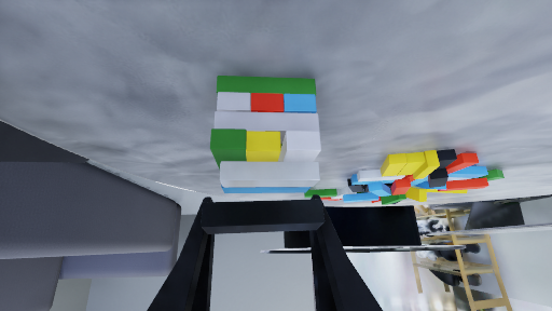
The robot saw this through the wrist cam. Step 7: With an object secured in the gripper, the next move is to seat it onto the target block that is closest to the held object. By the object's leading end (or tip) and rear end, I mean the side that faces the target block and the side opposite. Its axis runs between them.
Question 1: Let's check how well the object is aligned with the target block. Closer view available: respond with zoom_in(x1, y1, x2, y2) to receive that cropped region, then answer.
zoom_in(180, 100, 340, 260)
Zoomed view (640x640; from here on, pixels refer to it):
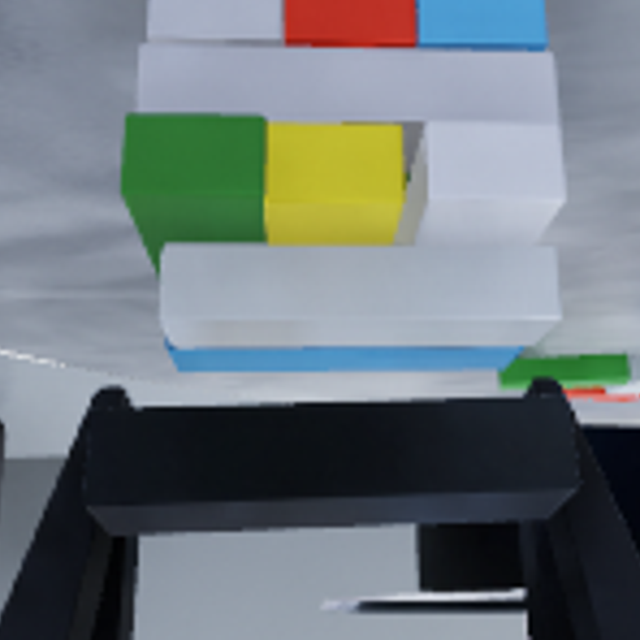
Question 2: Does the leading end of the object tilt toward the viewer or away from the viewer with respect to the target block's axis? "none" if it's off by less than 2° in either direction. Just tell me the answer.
Away
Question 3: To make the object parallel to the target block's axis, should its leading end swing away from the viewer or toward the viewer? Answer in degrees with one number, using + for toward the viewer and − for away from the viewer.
+8
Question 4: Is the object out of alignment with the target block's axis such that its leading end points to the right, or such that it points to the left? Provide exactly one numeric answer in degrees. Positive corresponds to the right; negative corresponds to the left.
-1
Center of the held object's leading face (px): (332, 422)
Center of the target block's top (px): (333, 224)
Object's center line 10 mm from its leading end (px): (334, 511)
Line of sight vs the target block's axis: 71°
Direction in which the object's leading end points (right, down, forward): [-0.05, -0.88, 0.47]
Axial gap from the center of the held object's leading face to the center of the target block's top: 23.7 mm
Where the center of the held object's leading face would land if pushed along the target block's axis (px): (330, 225)
